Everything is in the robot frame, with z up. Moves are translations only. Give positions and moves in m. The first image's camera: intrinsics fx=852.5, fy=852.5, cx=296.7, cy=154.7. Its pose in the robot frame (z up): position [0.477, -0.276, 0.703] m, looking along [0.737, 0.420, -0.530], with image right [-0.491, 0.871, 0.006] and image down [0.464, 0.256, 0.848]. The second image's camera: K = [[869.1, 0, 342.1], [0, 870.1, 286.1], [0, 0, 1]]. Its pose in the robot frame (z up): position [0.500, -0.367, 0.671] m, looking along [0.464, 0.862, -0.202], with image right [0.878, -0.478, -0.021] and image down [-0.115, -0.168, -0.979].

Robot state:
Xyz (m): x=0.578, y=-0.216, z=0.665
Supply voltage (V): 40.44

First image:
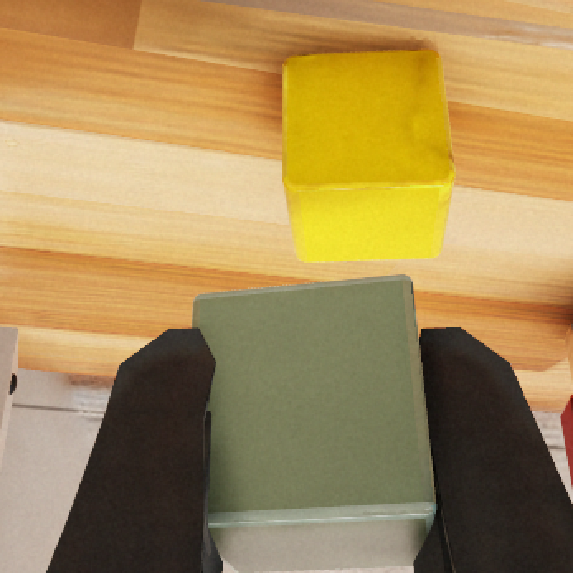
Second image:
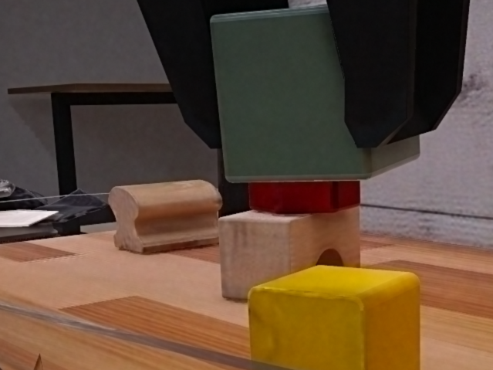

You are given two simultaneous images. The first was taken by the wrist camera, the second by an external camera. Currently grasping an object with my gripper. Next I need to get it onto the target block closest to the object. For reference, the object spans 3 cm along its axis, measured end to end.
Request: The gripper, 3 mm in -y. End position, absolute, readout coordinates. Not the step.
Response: x=0.578, y=-0.219, z=0.665
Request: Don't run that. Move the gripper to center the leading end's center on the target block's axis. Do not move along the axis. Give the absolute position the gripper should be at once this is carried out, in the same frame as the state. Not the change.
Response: x=0.589, y=-0.198, z=0.665
